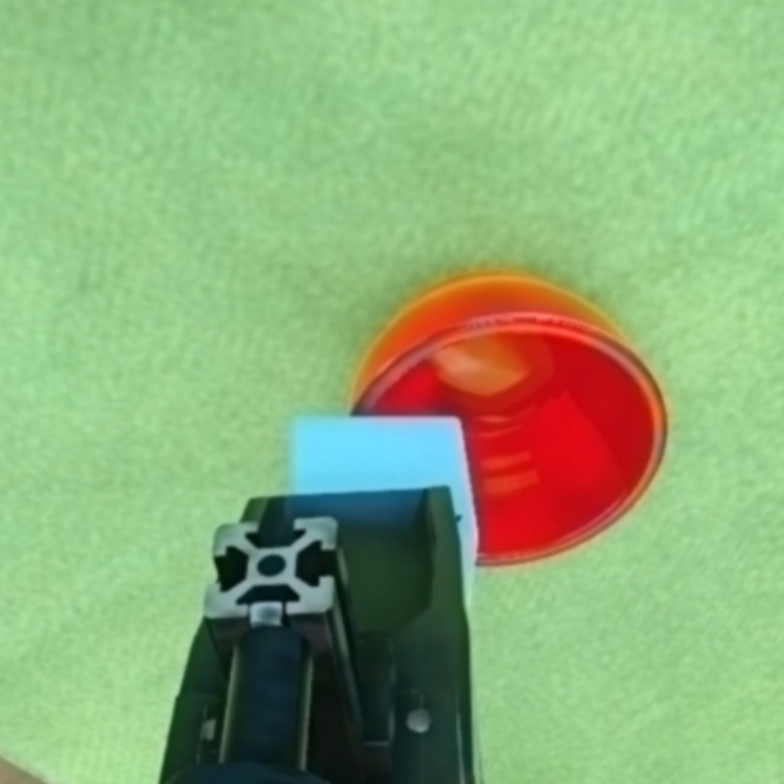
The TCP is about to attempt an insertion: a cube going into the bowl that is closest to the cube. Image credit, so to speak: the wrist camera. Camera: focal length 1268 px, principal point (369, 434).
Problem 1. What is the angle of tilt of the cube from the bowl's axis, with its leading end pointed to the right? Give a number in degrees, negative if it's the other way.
1
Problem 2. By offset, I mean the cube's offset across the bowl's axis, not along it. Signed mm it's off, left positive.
19.3 mm
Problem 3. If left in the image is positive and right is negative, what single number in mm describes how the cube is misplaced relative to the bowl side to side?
+19.3 mm
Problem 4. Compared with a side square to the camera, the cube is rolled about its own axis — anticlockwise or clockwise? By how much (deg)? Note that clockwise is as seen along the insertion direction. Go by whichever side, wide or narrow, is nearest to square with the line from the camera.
5 degrees clockwise
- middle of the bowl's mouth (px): (504, 454)
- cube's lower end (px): (371, 478)
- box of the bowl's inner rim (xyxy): [358, 334, 651, 557]
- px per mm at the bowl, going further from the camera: 5.1
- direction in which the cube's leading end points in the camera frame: [-0.05, -0.66, 0.75]
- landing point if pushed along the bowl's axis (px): (370, 463)
